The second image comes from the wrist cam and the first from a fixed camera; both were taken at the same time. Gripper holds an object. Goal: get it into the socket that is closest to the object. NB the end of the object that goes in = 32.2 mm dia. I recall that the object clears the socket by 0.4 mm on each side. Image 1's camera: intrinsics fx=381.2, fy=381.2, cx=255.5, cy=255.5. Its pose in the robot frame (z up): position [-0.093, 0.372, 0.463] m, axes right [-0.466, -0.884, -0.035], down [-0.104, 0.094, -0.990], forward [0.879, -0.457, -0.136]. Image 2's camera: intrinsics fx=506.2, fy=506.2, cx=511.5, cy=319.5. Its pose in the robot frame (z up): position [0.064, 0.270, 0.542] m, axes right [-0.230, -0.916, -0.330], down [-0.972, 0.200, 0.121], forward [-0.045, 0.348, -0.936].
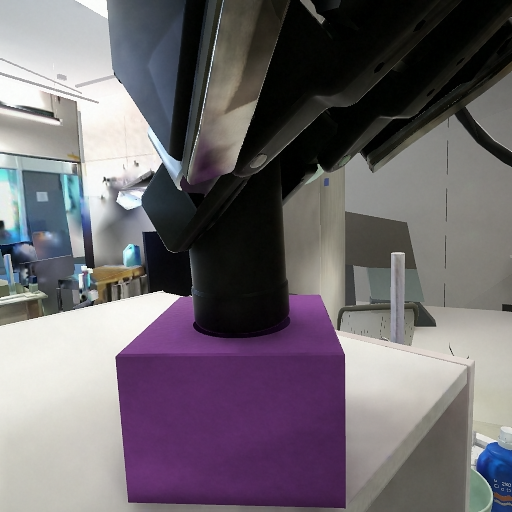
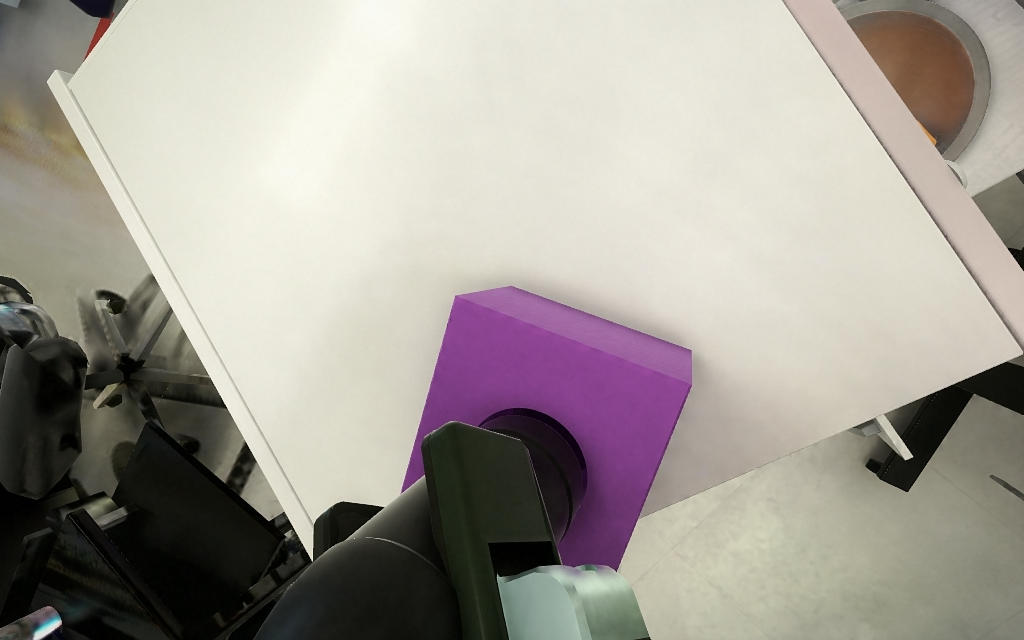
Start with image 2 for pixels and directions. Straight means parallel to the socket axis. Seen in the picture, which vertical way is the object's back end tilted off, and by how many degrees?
Down, 2°
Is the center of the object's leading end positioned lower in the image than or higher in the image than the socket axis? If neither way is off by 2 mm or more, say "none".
none
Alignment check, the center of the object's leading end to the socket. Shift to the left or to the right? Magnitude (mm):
0 mm
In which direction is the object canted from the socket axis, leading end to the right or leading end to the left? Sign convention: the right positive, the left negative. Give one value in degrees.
2
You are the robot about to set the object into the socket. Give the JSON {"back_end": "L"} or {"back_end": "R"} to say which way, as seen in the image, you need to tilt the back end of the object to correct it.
{"back_end": "R"}
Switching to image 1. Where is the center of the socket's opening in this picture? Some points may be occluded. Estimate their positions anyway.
(242, 321)
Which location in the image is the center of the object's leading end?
(242, 318)
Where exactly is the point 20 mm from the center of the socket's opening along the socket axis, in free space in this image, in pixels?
(239, 262)
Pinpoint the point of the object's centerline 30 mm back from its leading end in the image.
(235, 229)
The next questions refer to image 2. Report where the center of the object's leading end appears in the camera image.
(523, 473)
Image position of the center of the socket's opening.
(524, 470)
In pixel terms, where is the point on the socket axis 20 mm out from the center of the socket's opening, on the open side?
(496, 506)
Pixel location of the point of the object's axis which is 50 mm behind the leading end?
(416, 605)
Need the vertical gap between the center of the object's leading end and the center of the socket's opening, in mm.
1 mm
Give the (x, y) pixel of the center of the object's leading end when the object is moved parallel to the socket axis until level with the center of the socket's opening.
(524, 471)
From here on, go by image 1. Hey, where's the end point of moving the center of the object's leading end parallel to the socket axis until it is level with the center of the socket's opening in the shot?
(242, 321)
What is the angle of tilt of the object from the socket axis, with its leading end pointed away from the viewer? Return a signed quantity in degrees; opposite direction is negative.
3
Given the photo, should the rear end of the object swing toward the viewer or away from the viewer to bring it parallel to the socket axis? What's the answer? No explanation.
away
